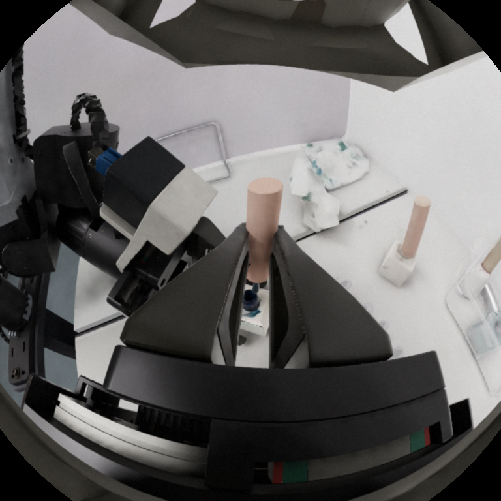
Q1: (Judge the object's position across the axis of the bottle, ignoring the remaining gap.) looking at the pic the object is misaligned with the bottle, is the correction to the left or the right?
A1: to the left
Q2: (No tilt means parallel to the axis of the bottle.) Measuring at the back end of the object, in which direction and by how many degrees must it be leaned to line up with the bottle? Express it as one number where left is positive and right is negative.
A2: +8°
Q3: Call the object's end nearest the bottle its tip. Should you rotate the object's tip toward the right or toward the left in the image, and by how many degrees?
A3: Toward the right, 8°
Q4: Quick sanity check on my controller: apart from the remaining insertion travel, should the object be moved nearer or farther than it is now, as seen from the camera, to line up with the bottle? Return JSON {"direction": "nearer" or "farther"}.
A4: {"direction": "nearer"}
